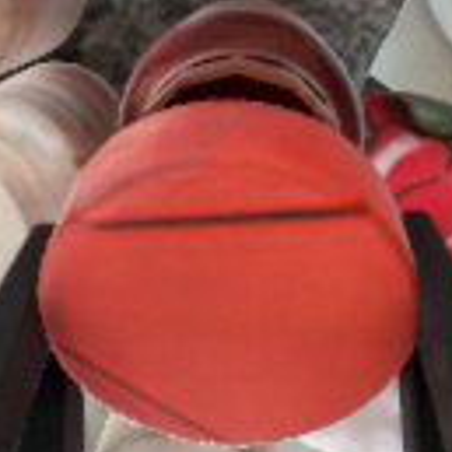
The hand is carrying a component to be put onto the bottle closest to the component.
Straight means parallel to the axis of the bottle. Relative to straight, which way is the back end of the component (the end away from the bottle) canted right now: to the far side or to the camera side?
Far side
